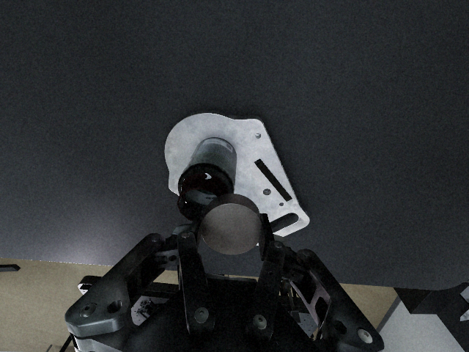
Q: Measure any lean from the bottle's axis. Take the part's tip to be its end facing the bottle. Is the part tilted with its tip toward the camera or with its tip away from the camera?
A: It's tilted 12° with its tip away from the camera.

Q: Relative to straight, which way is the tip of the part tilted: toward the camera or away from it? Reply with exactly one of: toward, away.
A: away

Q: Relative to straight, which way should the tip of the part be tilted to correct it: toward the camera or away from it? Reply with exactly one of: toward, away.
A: toward

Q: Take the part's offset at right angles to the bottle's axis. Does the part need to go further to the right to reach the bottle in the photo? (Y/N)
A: N

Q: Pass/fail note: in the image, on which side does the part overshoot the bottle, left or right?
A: Right

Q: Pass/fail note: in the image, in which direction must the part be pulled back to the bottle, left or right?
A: Left
